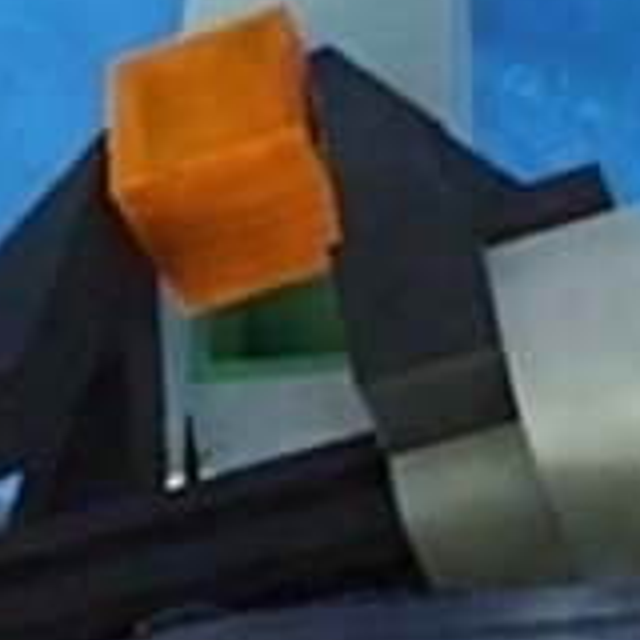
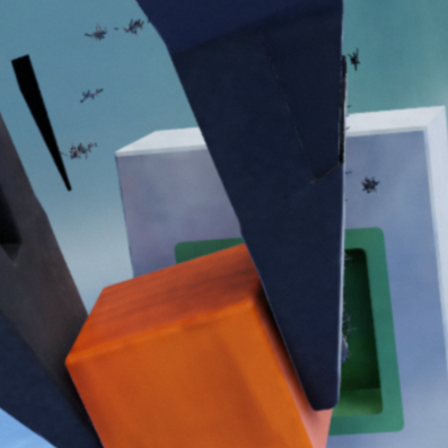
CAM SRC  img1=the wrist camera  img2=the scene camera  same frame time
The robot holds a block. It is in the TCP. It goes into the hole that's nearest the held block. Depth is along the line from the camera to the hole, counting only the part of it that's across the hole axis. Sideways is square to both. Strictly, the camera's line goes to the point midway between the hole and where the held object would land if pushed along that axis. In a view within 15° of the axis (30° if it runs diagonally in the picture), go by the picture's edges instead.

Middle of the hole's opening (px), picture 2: [290, 337]
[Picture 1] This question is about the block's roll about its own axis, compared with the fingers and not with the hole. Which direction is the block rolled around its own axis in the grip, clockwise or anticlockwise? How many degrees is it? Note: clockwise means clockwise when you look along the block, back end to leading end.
Anticlockwise, 1°
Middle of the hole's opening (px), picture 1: [298, 278]
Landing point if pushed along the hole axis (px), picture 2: [262, 296]
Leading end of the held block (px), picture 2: [220, 340]
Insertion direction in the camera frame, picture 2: [0.13, -0.29, 0.95]
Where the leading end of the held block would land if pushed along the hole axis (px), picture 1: [318, 316]
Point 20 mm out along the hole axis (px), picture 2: [262, 372]
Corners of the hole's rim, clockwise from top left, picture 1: [222, 213], [384, 196], [381, 350], [207, 364]
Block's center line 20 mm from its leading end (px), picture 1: [214, 117]
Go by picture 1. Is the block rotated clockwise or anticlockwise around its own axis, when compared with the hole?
Anticlockwise
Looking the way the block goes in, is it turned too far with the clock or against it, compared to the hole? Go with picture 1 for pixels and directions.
Against it
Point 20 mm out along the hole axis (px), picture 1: [260, 207]
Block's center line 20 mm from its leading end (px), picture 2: [199, 403]
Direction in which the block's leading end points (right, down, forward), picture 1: [0.33, 0.74, 0.59]
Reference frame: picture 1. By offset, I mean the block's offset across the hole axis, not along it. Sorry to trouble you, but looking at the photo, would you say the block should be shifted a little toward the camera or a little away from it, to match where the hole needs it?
away
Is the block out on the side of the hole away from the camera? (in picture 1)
No
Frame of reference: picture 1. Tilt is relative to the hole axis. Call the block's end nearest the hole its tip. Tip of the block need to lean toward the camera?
No
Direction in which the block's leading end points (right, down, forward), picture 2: [0.03, -0.44, 0.90]
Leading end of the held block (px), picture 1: [267, 219]
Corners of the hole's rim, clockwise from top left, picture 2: [195, 260], [365, 247], [383, 413], [218, 423]
